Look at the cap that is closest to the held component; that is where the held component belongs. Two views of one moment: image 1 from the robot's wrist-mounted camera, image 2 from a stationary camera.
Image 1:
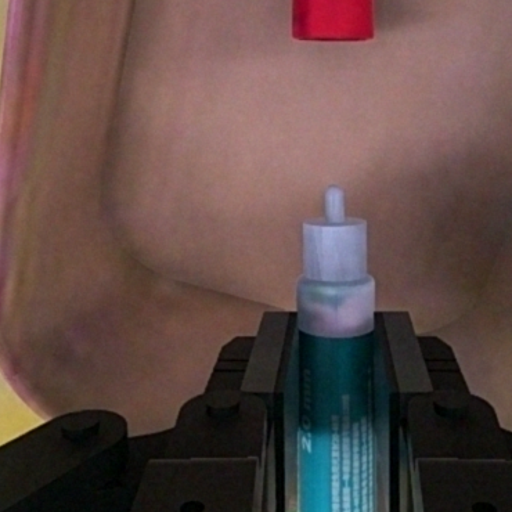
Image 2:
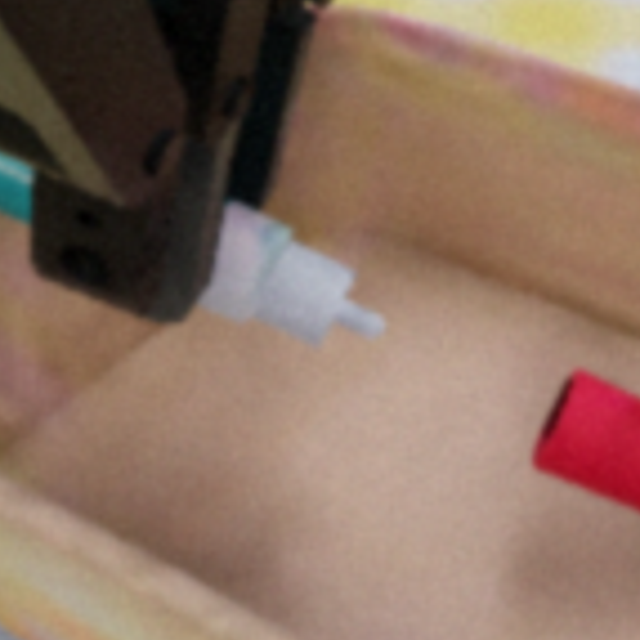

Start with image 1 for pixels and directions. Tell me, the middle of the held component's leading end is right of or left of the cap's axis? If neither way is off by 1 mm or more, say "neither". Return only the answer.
neither
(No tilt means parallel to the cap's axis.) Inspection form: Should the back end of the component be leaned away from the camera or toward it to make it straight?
The back end should be leaned 2.1° away from the camera.
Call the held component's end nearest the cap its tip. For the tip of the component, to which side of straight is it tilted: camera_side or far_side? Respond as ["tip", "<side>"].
["tip", "far_side"]
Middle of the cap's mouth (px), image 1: [333, 39]
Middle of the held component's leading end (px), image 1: [334, 184]
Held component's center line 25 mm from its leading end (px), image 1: [335, 313]
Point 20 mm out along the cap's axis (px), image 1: [333, 141]
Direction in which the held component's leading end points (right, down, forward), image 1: [-0.01, -1.00, 0.01]
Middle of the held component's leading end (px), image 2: [383, 331]
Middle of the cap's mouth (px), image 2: [554, 417]
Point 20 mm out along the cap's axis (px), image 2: [432, 361]
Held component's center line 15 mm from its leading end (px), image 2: [289, 286]
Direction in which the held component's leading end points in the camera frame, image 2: [0.88, 0.45, 0.14]
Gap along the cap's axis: 28.2 mm
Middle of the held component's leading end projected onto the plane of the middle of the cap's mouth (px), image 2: [558, 411]
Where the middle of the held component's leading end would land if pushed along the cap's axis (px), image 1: [333, 38]
